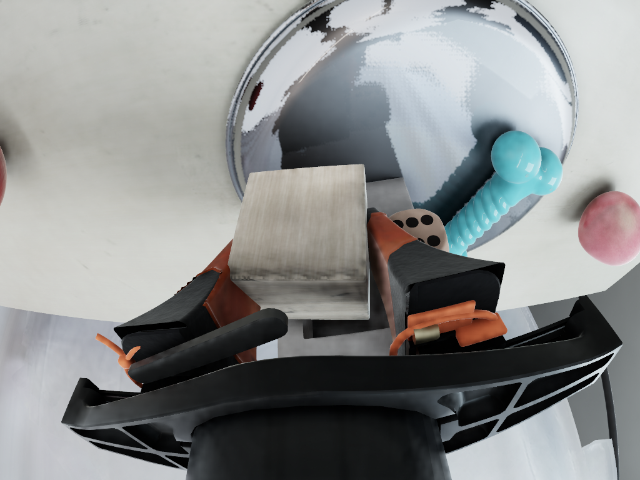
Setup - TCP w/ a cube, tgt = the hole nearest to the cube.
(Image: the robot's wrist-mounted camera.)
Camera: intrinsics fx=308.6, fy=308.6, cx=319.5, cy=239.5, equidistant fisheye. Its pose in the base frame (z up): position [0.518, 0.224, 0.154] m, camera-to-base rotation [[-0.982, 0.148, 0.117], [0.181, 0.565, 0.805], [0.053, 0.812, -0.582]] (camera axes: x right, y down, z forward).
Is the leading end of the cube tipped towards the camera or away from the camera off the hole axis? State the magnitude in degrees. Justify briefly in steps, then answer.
Leading end at [320, 271]
30 mm back along its center line: [308, 241]
If it were straight, that would be at [307, 236]
The difference has a component of 4.6 px towards the camera
At about 1.96 px/mm, that's 4.6 / 1.96 = 2.3 mm
Its back end leans asin(2.3 / 30) = 4° that way, so its leading end points away from the camera
Answer: 4° away
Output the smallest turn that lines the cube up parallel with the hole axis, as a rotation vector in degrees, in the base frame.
[4, 0, 0]
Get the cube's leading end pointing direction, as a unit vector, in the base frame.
[0.01, 1.00, -0.08]
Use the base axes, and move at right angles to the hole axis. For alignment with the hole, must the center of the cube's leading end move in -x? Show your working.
Move right ≈ 13.6 mm, along [-0.99, 0.00, -0.17]
Move away from the camera ≈ -8.2 mm, along [0.17, 0.00, -0.99]
x: 13.6 × -0.99 + -8.2 × 0.17 = -14.9 mm
Answer: yes
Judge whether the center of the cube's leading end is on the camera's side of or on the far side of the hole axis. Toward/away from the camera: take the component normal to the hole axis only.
far side
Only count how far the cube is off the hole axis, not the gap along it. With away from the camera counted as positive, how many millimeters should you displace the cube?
-8.2 mm
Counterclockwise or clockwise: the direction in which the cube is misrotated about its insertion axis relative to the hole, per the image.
clockwise
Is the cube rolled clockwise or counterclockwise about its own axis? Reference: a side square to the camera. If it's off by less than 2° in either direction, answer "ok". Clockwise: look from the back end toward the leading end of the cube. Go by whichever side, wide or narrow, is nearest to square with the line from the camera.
clockwise
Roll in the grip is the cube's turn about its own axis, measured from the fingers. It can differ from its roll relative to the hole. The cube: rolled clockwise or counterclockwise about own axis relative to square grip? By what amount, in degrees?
11° clockwise
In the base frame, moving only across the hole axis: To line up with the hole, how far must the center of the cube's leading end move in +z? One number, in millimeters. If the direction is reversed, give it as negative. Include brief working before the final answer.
Move right ≈ 13.6 mm, along [-0.99, 0.00, -0.17]
Move away from the camera ≈ -8.2 mm, along [0.17, 0.00, -0.99]
z: 13.6 × -0.17 + -8.2 × -0.99 = 5.8 mm
Answer: 5.8
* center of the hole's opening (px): [352, 282]
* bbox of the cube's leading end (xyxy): [267, 228, 369, 320]
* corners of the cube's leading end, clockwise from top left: [279, 231], [369, 228], [369, 320], [267, 318]
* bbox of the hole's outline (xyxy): [299, 231, 414, 339]
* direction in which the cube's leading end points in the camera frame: [0.17, 0.50, 0.85]
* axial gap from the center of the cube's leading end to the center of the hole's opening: 4.3 mm
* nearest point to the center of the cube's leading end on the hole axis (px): [351, 278]
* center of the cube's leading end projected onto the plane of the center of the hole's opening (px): [321, 276]
